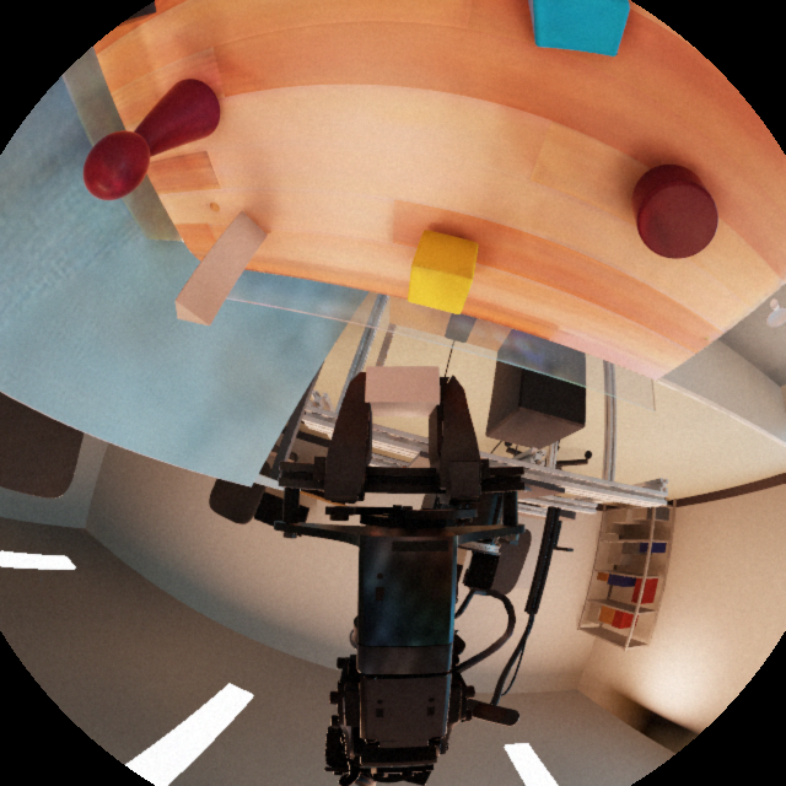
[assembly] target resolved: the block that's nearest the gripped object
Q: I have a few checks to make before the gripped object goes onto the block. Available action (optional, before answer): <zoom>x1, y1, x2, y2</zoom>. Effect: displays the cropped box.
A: <zoom>340, 210, 540, 410</zoom>
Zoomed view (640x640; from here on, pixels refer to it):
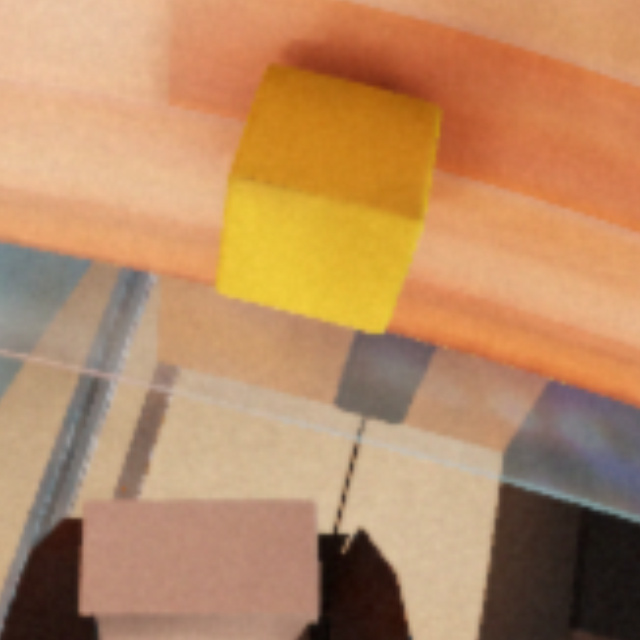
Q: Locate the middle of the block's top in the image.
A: (311, 261)
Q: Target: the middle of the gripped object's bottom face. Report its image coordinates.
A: (204, 536)
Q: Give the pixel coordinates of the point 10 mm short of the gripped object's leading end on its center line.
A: (203, 607)
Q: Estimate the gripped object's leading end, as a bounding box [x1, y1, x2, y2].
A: [83, 499, 317, 567]
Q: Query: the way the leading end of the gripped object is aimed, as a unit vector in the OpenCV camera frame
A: [0.02, -0.96, 0.27]
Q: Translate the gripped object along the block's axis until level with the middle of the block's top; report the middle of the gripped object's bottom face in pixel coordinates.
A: (278, 271)
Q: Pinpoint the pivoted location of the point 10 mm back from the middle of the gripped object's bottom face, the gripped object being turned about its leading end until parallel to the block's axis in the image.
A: (185, 602)
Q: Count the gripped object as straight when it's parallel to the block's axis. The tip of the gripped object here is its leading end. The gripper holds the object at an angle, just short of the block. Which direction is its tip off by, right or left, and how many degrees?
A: Left, 14.1 degrees
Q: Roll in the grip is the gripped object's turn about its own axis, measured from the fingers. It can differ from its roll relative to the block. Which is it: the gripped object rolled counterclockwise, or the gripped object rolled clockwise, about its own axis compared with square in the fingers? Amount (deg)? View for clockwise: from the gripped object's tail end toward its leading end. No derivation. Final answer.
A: 5.7° counterclockwise
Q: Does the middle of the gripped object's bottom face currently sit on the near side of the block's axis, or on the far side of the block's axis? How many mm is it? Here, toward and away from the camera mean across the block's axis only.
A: 4.4 mm to the far side
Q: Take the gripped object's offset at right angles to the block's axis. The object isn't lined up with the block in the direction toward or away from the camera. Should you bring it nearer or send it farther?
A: Nearer
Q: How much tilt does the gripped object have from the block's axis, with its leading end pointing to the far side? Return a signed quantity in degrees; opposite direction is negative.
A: -5.9
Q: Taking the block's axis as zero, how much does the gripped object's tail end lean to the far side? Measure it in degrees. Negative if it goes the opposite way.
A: 5.9
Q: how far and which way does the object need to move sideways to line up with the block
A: 4.7 mm right
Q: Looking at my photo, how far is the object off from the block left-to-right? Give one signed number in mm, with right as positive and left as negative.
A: -4.7 mm
